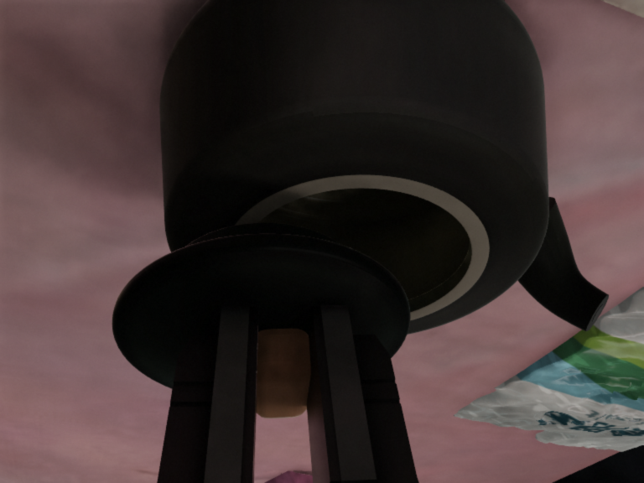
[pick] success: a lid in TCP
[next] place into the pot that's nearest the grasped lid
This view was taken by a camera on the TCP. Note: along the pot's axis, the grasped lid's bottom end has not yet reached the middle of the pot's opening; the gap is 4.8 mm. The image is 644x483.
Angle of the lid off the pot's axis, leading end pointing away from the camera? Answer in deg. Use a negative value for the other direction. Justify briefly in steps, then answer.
Leading end at (264, 285)
20 mm back along its center line: (265, 367)
If it were straight, that would be at (258, 370)
The difference has a component of 2.2 px toward the camera
At about 2.23 px/mm, that's 2.2 / 2.23 = 1.0 mm
Its rear end leans asin(1.0 / 20) = 3° that way, so its leading end points away from the camera
So: 3

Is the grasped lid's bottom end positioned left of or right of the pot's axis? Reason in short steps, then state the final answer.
Leading end at (264, 285), pot at (355, 265)
Gap along the axis ≈ 4.8 mm
Pushed straight in, it lands at (265, 267)
Its miss has a component of 90.6 px left
Scale that way ≈ 4.5 px/mm
Offset = 90.6 / 4.5 = 20.1 mm
So: Left

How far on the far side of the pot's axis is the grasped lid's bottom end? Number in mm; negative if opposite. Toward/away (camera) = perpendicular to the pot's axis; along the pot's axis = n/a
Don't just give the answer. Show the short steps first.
Leading end at (264, 285), pot at (355, 265)
Gap along the axis ≈ 4.8 mm
Pushed straight in, it lands at (265, 267)
Its miss has a component of 3.2 px away from the camera
Scale that way ≈ 2.57 px/mm
Offset = 3.2 / 2.57 = 1.2 mm
So: 1.2

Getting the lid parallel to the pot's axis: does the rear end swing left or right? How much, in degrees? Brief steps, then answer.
Leading end at (264, 285)
20 mm back along its center line: (265, 367)
If it were straight, that would be at (258, 370)
The difference has a component of 7.1 px right
At about 5.05 px/mm, that's 7.1 / 5.05 = 1.4 mm
Its rear end leans asin(1.4 / 20) = 4° that way, so its leading end points left
So: Left, 4°
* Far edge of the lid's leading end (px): (268, 336)
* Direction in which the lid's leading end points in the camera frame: [-0.07, -0.77, 0.64]
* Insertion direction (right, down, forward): [0.00, -0.80, 0.60]
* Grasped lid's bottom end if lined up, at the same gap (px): (356, 283)
